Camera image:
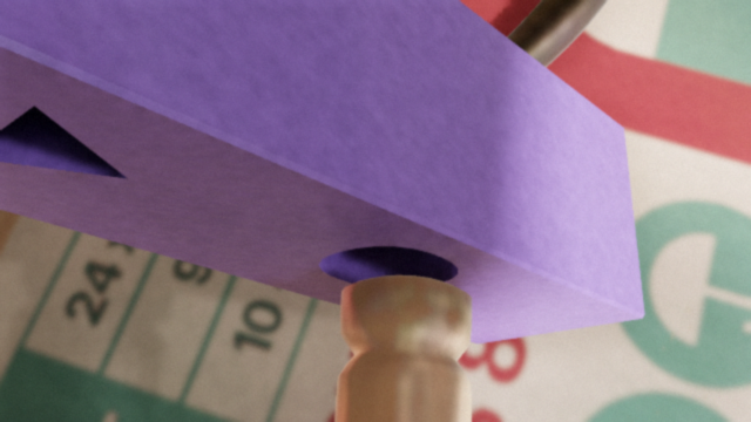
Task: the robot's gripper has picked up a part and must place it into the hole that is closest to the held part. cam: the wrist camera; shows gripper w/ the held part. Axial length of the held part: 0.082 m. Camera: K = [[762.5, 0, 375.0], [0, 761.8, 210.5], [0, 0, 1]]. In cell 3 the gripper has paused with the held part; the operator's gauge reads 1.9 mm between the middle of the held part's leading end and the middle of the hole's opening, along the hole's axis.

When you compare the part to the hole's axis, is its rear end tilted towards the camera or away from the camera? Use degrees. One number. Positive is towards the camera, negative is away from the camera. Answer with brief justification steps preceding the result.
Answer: If it were straight, the part would be seen about 74° from end-on
It's seen about 74° from end-on
Its rear end leans 74 - 74 = 0°
Answer: 0
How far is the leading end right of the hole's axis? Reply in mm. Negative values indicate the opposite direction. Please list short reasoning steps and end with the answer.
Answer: Leading end at (407, 292), hole at (389, 269)
Gap along the axis ≈ 1.9 mm
Pushed straight in, it lands at (407, 276)
Its miss has a component of 18.5 px right
Scale that way ≈ 8.89 px/mm
Offset = 18.5 / 8.89 = 2.1 mm
Answer: 2.1
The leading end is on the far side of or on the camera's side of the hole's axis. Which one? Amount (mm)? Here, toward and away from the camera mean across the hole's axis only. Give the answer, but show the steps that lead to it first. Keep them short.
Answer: Leading end at (407, 292), hole at (389, 269)
Gap along the axis ≈ 1.9 mm
Pushed straight in, it lands at (407, 276)
Its miss has a component of 6.8 px away from the camera
Scale that way ≈ 2.62 px/mm
Offset = 6.8 / 2.62 = 2.6 mm
Answer: far side, 2.6 mm
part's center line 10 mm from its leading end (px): (404, 381)
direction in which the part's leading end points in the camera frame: [0.04, -0.93, 0.37]
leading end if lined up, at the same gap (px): (388, 285)
